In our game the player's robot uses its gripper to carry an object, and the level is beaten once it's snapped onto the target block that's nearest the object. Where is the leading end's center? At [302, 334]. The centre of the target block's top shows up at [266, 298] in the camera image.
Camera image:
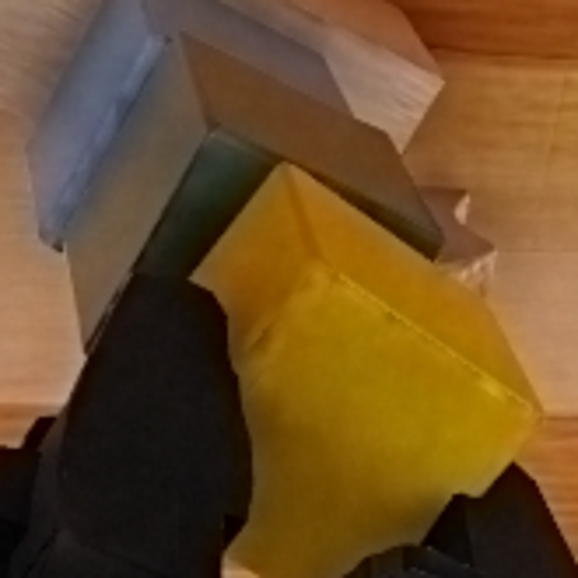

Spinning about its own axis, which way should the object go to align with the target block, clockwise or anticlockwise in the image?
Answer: It should go anticlockwise.

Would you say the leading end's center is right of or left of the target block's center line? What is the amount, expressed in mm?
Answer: 2.2 mm right

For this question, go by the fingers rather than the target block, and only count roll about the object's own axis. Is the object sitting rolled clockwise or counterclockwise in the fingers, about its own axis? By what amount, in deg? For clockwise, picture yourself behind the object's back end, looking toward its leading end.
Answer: 7° clockwise

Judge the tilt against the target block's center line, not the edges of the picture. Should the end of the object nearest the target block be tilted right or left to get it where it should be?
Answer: left

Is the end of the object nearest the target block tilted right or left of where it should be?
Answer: right

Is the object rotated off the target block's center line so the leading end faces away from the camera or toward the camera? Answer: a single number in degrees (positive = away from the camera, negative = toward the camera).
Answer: 5

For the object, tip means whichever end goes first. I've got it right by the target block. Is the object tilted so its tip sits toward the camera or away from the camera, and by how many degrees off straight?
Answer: Tip away from the camera, 5°

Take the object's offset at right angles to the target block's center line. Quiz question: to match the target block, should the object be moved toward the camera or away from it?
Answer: Toward it

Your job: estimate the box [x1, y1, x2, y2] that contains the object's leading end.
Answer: [112, 152, 489, 500]

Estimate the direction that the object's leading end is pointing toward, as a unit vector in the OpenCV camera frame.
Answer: [-0.15, -0.48, 0.86]

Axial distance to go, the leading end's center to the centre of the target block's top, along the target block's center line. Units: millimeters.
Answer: 4.5 mm

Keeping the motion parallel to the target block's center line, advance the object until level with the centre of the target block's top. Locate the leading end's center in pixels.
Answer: [294, 315]

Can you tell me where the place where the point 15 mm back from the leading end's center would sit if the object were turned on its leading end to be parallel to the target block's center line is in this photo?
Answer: [328, 404]

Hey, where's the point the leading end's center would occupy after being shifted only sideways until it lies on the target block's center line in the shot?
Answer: [273, 317]
